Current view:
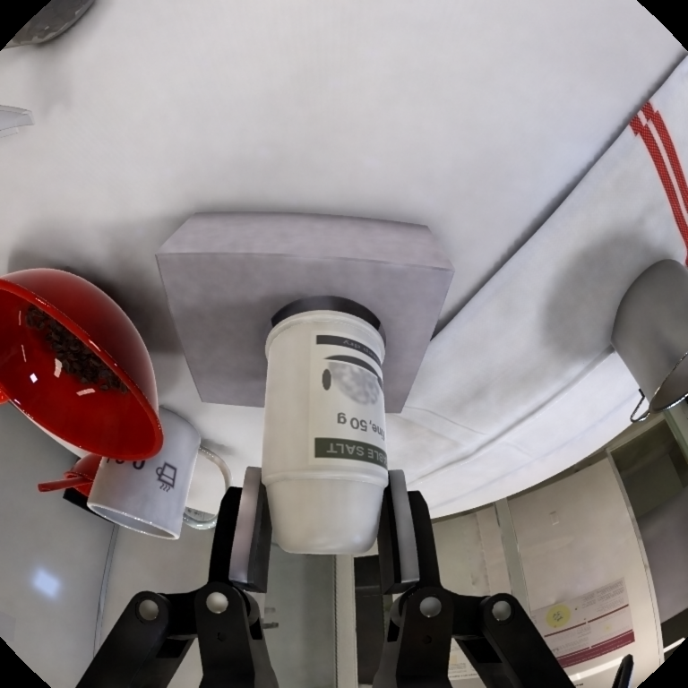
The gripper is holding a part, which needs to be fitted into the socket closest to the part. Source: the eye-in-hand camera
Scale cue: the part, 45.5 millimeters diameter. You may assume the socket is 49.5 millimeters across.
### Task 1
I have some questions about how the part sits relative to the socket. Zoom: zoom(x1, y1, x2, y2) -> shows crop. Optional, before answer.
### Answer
zoom(130, 220, 510, 600)
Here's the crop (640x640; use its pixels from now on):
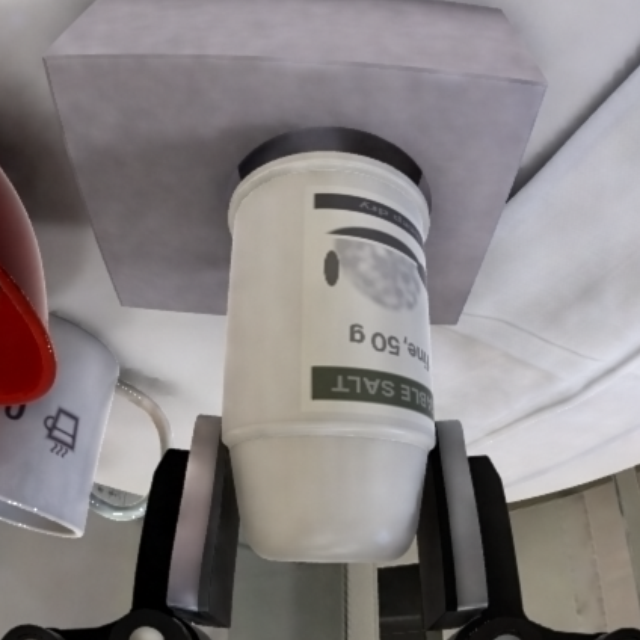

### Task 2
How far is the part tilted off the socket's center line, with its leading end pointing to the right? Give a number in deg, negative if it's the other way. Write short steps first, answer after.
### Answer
Leading end at (328, 221)
50 mm back along its center line: (323, 441)
If it were straight, that would be at (324, 430)
The difference has a component of 0.9 px to the left
At about 5.76 px/mm, that's 0.9 / 5.76 = 0.2 mm
Its rear end leans asin(0.2 / 50) = 0° that way
Final answer: 0

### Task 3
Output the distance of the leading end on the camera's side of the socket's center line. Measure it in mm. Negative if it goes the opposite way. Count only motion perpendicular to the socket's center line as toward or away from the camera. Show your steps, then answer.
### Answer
Leading end at (328, 221), socket at (328, 211)
Gap along the axis ≈ 6.3 mm
Pushed straight in, it lands at (329, 202)
Its miss has a component of 9.5 px nearer to the camera
Scale that way ≈ 3.06 px/mm
Offset = 9.5 / 3.06 = 3.1 mm
Final answer: +3.1

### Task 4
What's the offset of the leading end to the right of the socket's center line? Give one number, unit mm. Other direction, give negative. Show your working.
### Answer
Leading end at (328, 221), socket at (328, 211)
Gap along the axis ≈ 6.3 mm
Pushed straight in, it lands at (329, 202)
Its miss has a component of 0.1 px to the right
Scale that way ≈ 4.2 px/mm
Offset = 0.1 / 4.2 = 0.0 mm
Final answer: 0.0

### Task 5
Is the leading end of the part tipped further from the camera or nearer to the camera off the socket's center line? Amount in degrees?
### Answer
Nearer, 8°

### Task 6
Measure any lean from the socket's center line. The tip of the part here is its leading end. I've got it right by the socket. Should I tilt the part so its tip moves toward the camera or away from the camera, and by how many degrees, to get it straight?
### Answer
Tip away from the camera, 8°

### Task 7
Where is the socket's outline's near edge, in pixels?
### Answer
(331, 126)

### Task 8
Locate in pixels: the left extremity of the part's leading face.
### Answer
(229, 217)

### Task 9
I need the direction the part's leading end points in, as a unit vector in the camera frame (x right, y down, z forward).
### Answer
[-0.01, -0.78, 0.63]
